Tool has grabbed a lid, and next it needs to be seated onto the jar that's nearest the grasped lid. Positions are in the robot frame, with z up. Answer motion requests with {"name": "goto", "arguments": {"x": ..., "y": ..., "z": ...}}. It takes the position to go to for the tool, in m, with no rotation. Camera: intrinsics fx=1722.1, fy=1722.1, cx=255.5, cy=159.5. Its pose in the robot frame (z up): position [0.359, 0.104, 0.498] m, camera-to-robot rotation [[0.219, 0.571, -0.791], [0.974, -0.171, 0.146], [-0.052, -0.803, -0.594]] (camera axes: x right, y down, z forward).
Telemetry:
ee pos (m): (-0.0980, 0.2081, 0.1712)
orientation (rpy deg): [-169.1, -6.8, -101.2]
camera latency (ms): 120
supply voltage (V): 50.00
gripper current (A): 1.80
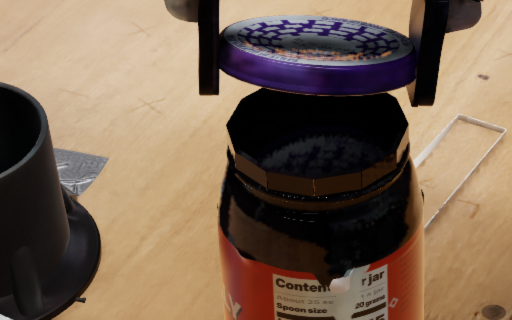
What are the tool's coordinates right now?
(-0.0980, 0.2081, 0.1712)
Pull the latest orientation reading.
[-169.1, -6.8, -101.2]
